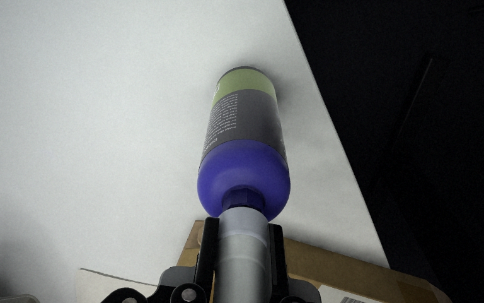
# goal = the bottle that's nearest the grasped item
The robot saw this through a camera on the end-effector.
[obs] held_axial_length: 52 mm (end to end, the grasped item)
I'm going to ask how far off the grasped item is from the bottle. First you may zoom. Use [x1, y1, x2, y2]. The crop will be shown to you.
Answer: [140, 143, 300, 303]
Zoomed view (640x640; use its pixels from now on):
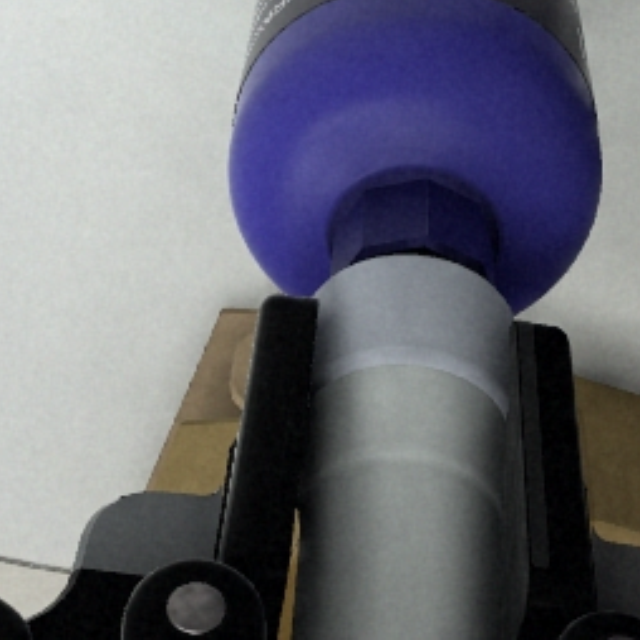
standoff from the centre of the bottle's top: 1.2 mm
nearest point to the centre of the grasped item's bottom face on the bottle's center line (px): (413, 309)

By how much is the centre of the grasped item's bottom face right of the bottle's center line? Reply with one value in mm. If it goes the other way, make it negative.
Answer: -0.4

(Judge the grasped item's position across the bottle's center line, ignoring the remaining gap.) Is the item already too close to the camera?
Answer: No

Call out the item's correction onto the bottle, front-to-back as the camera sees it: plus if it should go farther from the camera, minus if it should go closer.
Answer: -3.0 mm
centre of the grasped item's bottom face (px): (409, 328)
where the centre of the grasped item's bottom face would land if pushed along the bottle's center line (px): (409, 321)
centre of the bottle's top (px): (413, 302)

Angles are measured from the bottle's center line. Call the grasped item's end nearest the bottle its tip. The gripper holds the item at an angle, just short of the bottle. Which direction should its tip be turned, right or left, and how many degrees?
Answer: Left, 1.6 degrees

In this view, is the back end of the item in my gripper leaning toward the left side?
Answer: Yes
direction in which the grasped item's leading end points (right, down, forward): [0.04, -0.59, 0.80]
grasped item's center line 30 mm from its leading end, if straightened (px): (406, 535)
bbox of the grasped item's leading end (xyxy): [303, 252, 516, 398]
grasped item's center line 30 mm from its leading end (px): (398, 553)

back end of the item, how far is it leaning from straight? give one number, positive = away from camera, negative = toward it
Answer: +5.3°
